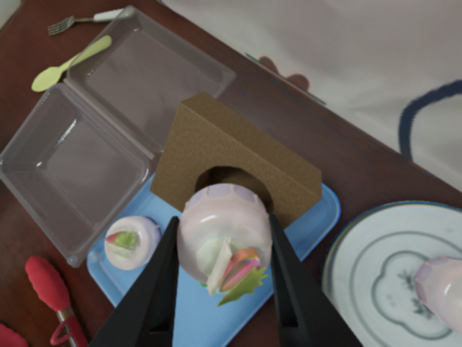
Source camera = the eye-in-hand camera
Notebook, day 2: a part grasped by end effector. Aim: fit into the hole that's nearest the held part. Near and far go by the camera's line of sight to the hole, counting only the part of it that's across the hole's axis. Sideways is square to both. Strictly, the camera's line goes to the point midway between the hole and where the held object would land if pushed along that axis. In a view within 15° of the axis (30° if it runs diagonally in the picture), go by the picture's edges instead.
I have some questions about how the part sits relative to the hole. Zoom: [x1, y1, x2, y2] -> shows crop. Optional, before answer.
[170, 130, 360, 320]
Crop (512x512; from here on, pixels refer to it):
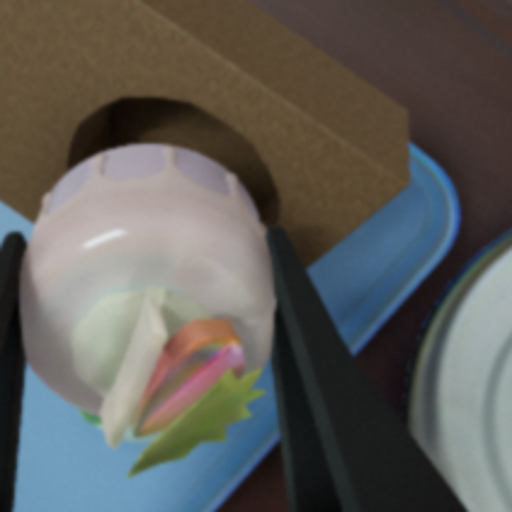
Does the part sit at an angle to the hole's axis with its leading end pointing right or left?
Left
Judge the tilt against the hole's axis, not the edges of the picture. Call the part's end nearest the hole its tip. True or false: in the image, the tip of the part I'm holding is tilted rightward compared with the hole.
False
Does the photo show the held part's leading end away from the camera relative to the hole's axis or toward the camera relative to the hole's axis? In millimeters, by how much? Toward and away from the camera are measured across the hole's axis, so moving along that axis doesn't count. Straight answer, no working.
Away, 7.5 mm
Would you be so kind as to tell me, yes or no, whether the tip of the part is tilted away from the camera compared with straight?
Yes
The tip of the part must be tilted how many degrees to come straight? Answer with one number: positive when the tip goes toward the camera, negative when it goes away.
+16°
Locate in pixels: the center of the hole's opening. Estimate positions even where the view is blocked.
x=167, y=195
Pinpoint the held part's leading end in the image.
x=149, y=245
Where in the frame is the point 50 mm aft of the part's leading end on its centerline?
x=147, y=388
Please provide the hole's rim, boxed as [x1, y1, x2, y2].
[67, 96, 280, 278]
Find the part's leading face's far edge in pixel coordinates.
x=114, y=328
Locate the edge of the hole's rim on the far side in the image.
x=133, y=260
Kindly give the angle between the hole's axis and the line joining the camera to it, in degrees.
44°
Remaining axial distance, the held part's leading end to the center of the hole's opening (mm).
14.4 mm
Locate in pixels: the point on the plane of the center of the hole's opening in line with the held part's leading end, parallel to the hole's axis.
x=165, y=213
